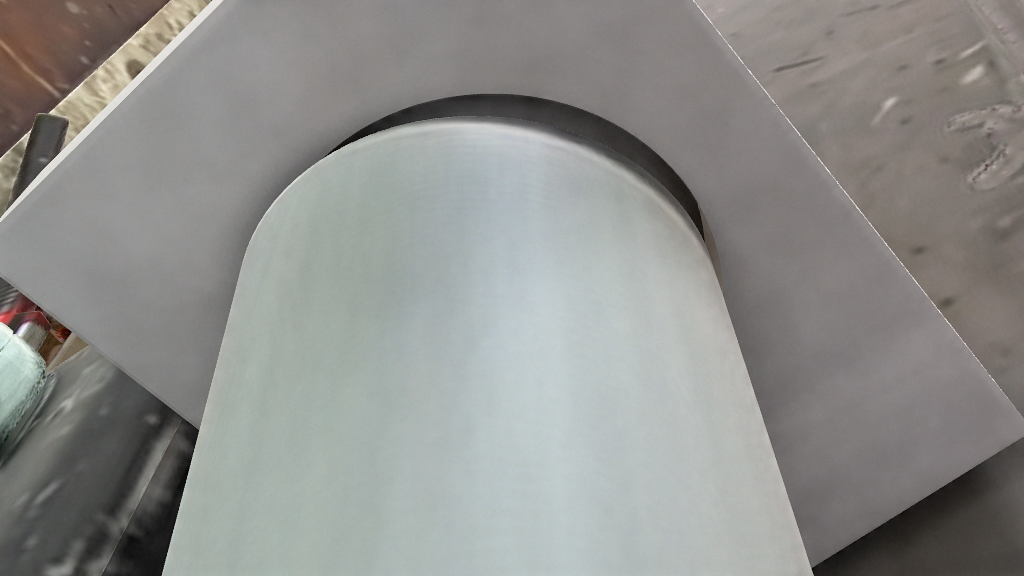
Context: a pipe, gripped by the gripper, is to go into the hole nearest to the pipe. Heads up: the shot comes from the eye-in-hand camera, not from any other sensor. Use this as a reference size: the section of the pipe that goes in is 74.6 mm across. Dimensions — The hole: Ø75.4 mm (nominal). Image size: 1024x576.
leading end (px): (479, 323)
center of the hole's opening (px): (494, 315)
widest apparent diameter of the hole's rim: 460 px
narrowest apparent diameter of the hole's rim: 399 px
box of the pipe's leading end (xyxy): [237, 113, 716, 484]
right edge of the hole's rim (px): (724, 305)
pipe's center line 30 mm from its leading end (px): (483, 465)
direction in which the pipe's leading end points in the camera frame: [-0.04, -0.61, 0.79]
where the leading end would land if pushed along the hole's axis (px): (478, 302)
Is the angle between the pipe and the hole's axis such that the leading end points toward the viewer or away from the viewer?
toward
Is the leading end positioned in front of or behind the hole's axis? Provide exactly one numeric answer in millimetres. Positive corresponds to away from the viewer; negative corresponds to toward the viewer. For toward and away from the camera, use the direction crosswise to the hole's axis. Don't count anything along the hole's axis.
-2.6
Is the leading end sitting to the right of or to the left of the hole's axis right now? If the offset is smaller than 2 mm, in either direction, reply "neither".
left
